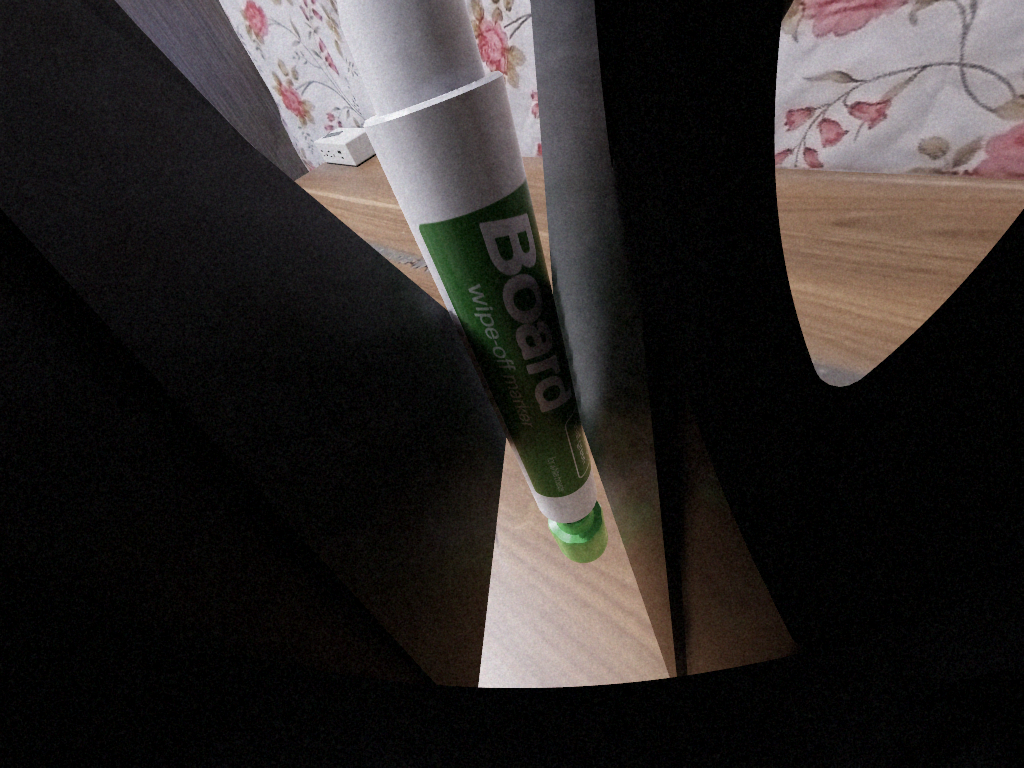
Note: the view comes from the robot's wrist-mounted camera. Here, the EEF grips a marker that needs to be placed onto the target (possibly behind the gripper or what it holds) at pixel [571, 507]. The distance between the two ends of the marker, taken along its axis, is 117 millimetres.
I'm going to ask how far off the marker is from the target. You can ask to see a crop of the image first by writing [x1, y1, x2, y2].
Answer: [470, 410, 610, 550]
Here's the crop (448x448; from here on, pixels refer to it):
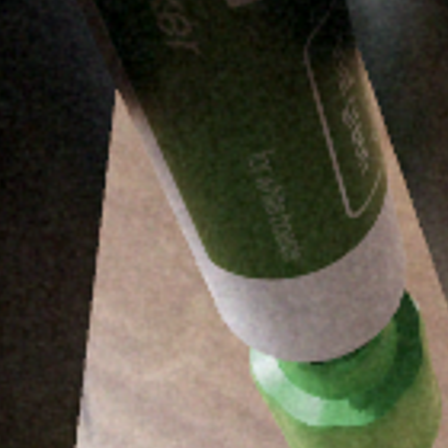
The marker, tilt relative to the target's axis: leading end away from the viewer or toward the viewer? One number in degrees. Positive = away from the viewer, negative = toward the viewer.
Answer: -8
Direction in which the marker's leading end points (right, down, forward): [0.27, 0.71, 0.65]
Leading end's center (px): [308, 271]
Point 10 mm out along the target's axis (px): [309, 269]
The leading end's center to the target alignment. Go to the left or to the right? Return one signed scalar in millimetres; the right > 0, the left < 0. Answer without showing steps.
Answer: 0
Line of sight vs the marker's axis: 31°
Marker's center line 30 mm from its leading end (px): [235, 56]
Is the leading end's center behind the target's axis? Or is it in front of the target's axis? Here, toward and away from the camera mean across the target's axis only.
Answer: Behind
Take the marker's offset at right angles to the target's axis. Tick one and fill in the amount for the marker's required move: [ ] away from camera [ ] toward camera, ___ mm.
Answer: Toward camera, 2 mm
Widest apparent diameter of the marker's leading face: 195 px
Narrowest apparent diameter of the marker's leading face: 175 px
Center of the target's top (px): [324, 312]
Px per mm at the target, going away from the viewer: 11.1
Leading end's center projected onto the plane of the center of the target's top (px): [316, 291]
